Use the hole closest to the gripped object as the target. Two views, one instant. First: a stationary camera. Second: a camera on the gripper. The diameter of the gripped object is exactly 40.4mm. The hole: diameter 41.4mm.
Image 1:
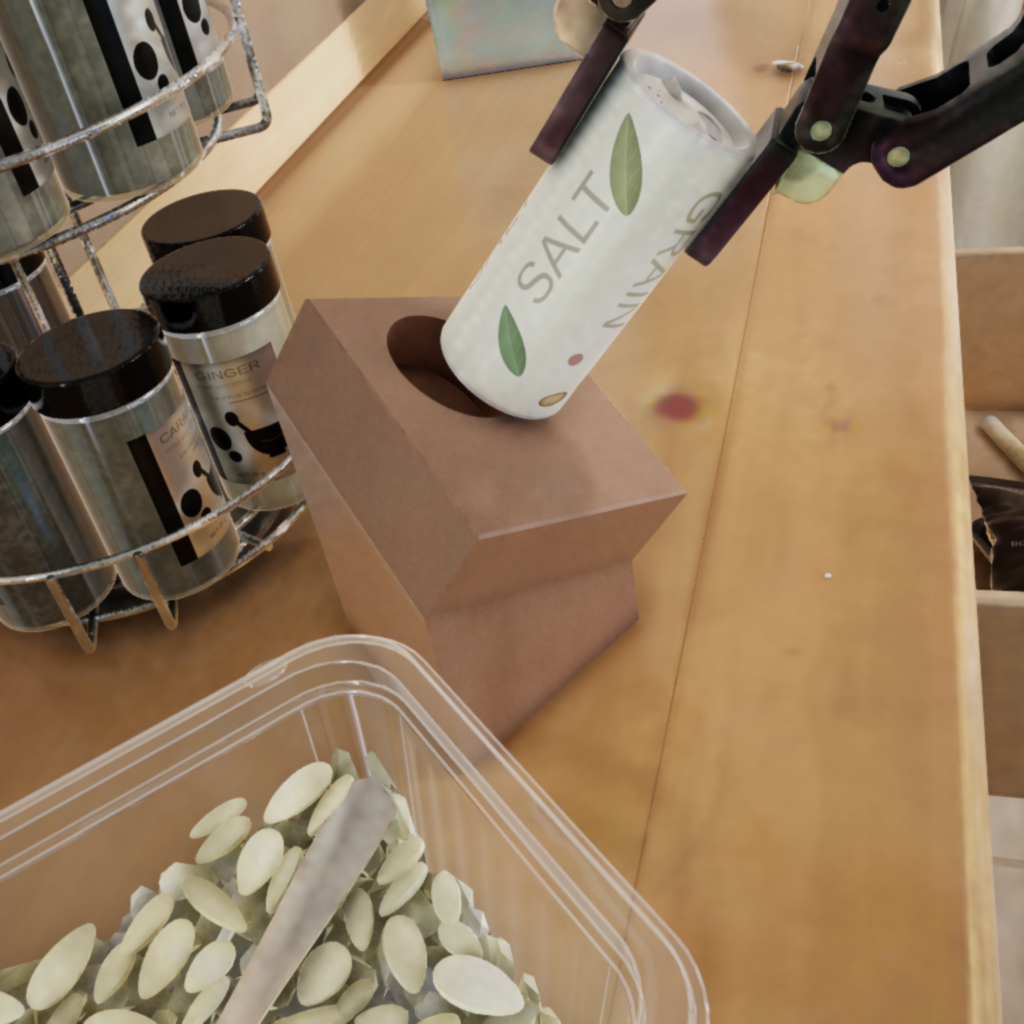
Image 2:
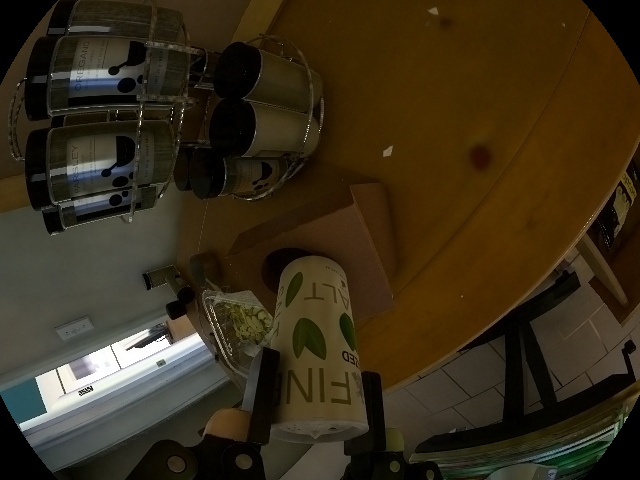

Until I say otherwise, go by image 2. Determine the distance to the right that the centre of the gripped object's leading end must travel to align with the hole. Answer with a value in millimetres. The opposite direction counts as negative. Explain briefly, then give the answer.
Leading end at [313, 280], hole at [293, 275]
Gap along the axis ≈ 3.2 mm
Pushed straight in, it lands at [313, 277]
Its miss has a component of 20.5 px to the right
Scale that way ≈ 1.6 px/mm
Offset = 20.5 / 1.6 = 12.8 mm
Answer: -12.8

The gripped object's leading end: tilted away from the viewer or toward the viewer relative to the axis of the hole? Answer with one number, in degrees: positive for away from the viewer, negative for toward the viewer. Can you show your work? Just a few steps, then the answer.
If it were straight, the gripped object would be seen about 40° from end-on
It's seen about 41° from end-on
Its back end leans 41 - 40 = 1° away from the viewer, so its leading end points toward the viewer
Answer: -1

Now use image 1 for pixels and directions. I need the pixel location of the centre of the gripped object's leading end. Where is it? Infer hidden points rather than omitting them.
[500, 370]

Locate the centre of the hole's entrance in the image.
[454, 365]

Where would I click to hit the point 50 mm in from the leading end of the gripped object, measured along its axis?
[597, 234]

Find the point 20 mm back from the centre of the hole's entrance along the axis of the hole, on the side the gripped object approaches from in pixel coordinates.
[486, 311]

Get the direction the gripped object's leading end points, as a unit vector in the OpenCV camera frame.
[-0.51, 0.63, 0.58]

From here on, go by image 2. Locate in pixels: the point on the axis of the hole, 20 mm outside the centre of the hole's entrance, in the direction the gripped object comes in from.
[289, 297]

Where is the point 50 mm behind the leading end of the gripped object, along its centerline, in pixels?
[313, 349]

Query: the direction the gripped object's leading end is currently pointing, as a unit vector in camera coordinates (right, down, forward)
[-0.03, -0.52, 0.85]

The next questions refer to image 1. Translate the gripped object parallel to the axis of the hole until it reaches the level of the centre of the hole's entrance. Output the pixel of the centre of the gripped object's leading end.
[494, 378]
